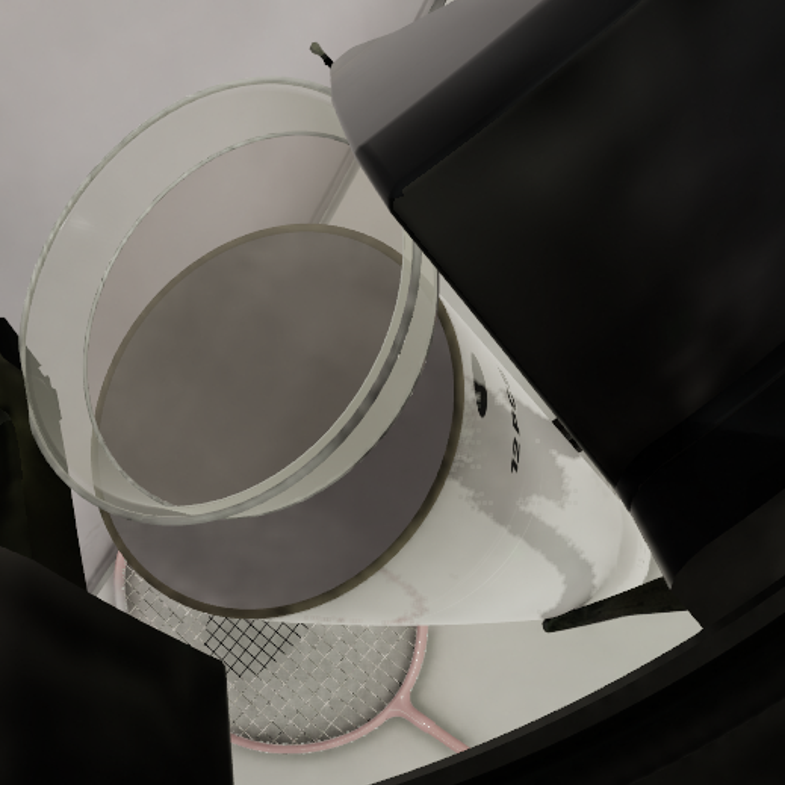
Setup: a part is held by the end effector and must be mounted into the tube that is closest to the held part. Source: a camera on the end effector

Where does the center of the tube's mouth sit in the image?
(255, 409)

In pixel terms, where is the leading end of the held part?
(241, 313)

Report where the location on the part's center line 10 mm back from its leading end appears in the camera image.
(202, 289)

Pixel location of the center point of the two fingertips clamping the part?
(175, 240)

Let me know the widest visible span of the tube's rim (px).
398 px

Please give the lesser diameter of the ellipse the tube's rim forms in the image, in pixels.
332 px

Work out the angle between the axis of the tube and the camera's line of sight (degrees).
34 degrees

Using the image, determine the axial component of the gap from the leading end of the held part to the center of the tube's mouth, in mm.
10.8 mm

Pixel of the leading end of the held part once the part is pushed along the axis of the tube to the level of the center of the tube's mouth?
(276, 337)

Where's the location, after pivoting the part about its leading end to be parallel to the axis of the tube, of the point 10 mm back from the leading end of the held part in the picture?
(204, 287)

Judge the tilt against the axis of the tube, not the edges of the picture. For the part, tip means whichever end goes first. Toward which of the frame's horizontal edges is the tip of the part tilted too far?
Toward the top edge

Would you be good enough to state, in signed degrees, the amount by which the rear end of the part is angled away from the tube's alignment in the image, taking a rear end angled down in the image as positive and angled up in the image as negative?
+2°

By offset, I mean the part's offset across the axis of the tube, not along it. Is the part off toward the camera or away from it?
away

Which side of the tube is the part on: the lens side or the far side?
the far side
